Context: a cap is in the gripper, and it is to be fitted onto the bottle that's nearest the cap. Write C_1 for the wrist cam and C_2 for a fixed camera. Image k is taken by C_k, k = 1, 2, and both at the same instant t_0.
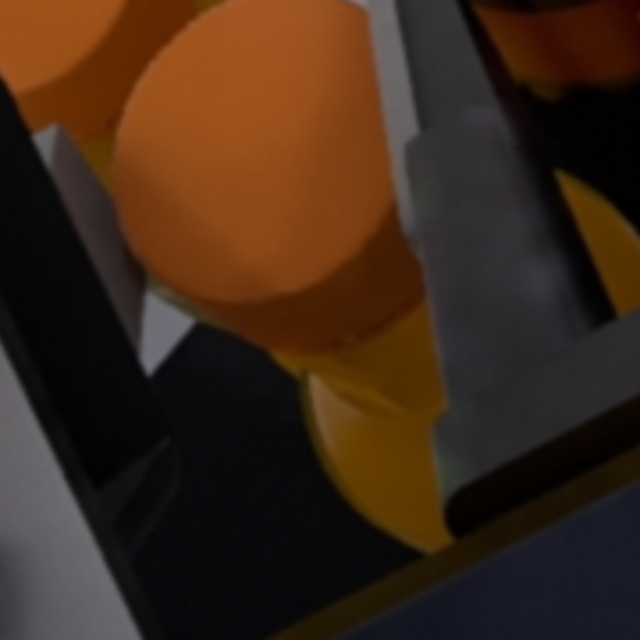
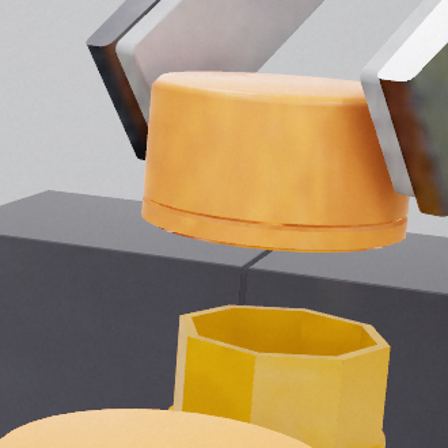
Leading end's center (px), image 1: (326, 194)
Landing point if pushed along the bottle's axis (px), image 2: (263, 332)
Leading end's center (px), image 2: (272, 226)
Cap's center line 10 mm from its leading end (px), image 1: (289, 163)
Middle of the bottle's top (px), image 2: (281, 330)
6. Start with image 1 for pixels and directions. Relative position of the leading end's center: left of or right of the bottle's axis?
Left
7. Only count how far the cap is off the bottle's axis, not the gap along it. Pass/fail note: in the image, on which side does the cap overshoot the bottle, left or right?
Left
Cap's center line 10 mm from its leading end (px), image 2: (278, 146)
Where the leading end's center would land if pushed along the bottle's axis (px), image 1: (370, 232)
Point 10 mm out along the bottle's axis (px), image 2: (288, 253)
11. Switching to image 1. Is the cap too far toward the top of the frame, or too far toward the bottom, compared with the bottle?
Too far toward the top
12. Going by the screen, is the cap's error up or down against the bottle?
The error is up on the screen.
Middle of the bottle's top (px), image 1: (375, 260)
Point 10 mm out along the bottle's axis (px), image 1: (343, 233)
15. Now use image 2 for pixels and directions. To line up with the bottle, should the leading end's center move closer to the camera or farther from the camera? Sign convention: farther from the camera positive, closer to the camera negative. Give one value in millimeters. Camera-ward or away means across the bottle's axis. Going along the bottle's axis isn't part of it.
2.1
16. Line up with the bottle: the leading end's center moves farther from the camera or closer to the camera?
Farther
